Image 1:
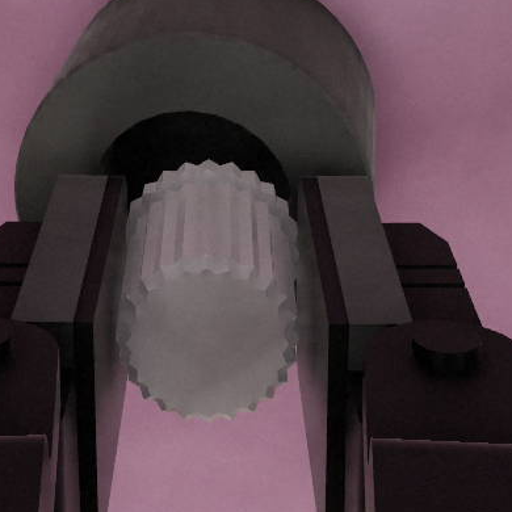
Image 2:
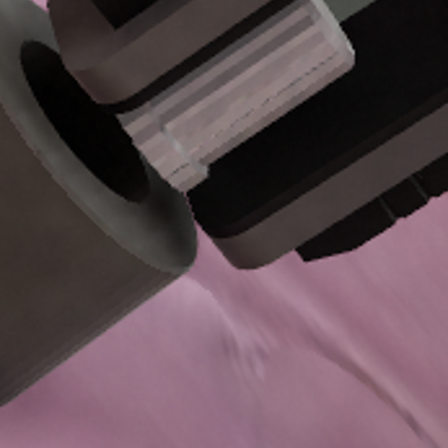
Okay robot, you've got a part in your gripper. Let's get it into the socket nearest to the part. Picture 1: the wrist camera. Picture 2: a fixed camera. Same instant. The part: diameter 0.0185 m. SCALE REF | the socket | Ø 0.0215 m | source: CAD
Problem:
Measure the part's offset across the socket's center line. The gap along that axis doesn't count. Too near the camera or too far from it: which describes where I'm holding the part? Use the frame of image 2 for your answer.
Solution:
Too near the camera.
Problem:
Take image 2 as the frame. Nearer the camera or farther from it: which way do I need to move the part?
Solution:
Farther from it.
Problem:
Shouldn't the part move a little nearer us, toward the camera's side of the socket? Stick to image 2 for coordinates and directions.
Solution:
No
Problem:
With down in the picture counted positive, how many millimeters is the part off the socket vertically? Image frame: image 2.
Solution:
3.2 mm
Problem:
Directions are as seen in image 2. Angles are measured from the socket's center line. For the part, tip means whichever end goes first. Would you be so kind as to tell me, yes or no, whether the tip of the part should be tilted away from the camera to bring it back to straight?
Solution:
Yes
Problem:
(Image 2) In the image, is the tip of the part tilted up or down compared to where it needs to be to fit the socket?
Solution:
up
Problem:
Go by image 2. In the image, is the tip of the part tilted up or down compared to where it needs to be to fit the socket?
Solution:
up
